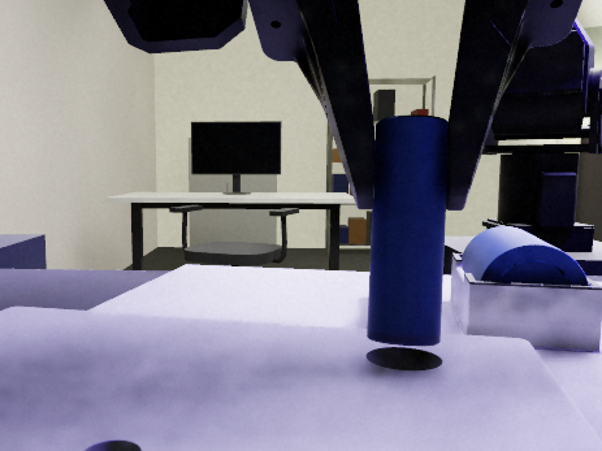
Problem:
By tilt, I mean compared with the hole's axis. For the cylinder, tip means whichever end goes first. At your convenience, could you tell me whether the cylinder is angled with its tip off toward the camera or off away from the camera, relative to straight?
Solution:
Toward
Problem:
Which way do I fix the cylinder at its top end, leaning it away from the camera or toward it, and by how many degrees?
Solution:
Toward the camera, 8°
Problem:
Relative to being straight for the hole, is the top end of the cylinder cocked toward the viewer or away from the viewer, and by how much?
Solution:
Away from the viewer, 8°
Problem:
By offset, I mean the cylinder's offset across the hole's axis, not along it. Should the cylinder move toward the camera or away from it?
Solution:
away
